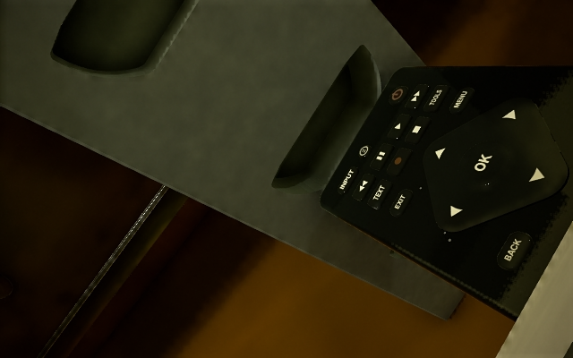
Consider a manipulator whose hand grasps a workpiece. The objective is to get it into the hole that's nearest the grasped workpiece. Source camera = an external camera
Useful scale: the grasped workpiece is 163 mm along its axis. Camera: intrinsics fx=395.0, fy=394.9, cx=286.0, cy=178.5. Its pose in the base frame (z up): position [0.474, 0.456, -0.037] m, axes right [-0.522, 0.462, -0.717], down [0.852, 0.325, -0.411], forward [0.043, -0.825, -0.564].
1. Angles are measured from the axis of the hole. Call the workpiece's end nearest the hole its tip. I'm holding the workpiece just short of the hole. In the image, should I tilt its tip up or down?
Up
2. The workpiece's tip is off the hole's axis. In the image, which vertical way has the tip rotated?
Down
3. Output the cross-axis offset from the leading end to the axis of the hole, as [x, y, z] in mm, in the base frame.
[1.9, 0.0, 13.5]
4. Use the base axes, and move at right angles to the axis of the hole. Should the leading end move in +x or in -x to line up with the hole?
+x
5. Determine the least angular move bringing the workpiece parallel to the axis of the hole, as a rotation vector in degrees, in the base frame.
[-5, 0, -3]
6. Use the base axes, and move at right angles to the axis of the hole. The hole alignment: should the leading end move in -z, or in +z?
+z
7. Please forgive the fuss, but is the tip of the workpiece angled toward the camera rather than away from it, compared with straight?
No
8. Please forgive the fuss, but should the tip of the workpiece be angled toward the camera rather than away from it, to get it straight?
Yes
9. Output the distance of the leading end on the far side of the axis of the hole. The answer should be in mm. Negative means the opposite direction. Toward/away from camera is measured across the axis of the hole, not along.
13.6
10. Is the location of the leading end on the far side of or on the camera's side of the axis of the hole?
Far side
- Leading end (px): [373, 148]
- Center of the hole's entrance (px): [335, 130]
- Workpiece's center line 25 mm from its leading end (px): [425, 162]
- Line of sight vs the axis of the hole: 37°
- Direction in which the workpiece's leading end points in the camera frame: [-0.43, -0.24, 0.87]
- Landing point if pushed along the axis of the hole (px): [361, 143]
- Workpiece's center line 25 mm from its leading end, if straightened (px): [426, 169]
